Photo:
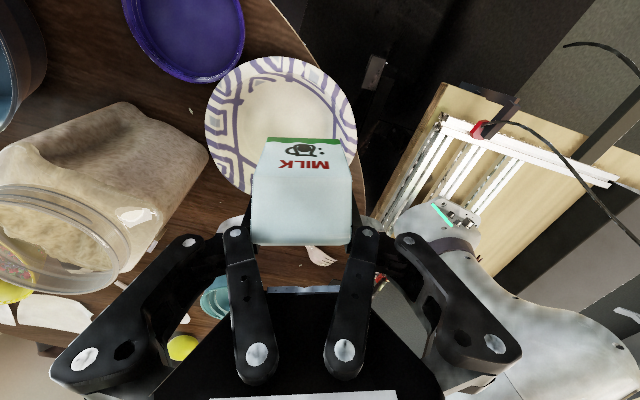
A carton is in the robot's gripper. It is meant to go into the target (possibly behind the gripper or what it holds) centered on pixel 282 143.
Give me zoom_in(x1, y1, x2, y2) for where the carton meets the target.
zoom_in(170, 0, 460, 290)
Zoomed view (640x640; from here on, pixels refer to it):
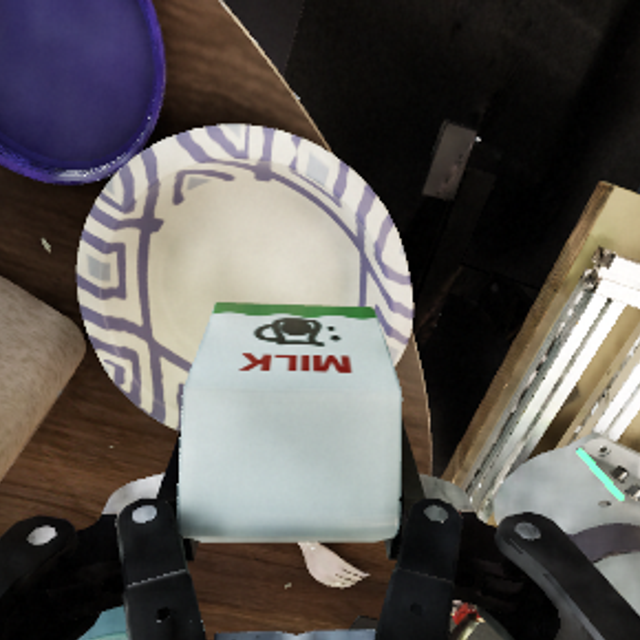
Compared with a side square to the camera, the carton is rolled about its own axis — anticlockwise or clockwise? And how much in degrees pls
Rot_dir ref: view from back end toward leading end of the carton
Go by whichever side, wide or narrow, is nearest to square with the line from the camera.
1 degree clockwise
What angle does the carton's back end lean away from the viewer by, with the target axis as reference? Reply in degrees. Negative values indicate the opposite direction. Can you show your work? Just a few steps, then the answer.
If it were straight, the carton would be seen about 28° from end-on
It's seen about 28° from end-on
Its back end leans 28 - 28 = 0°
Answer: 0
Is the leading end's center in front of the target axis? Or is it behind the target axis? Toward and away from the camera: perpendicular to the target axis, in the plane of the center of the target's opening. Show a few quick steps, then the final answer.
Leading end at (294,372), target at (249,317)
Gap along the axis ≈ 70.7 mm
Pushed straight in, it lands at (294,299)
Its miss has a component of 23.1 px toward the viewer
Scale that way ≈ 2.1 px/mm
Offset = 23.1 / 2.1 = 11.0 mm
Answer: in front
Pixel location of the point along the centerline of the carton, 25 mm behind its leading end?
(294,411)
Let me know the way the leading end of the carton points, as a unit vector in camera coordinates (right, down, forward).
[-0.05, -0.58, 0.81]
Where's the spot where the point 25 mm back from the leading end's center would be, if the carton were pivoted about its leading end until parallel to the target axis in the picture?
(294,410)
